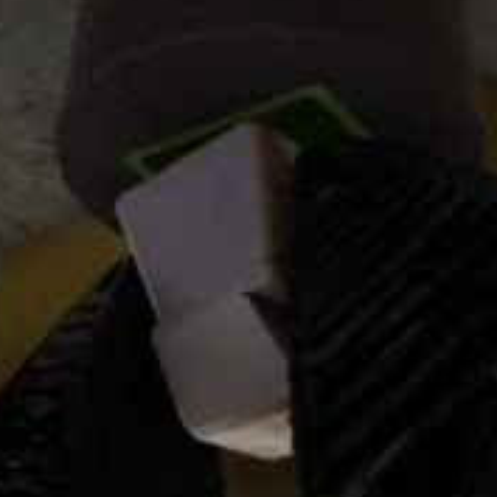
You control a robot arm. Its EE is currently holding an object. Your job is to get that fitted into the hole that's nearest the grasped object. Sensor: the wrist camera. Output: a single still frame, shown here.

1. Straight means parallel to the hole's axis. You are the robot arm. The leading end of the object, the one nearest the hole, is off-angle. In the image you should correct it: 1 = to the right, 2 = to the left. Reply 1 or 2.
1
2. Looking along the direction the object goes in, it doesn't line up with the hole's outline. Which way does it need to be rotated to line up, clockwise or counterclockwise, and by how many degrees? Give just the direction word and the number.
clockwise 8
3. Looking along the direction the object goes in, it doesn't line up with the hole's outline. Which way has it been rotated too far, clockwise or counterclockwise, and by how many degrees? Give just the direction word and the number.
counterclockwise 8
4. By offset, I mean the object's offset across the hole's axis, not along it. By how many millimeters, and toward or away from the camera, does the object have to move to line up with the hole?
4.1 mm away from the camera.
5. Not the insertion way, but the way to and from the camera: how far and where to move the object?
4.1 mm farther from the camera
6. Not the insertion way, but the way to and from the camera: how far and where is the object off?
4.1 mm too close to the camera
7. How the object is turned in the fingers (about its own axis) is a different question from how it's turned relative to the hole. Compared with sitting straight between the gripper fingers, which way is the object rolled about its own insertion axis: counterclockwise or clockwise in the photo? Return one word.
counterclockwise
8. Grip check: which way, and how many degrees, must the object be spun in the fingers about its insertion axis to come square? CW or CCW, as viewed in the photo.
CW 7°
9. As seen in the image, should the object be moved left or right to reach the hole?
Right
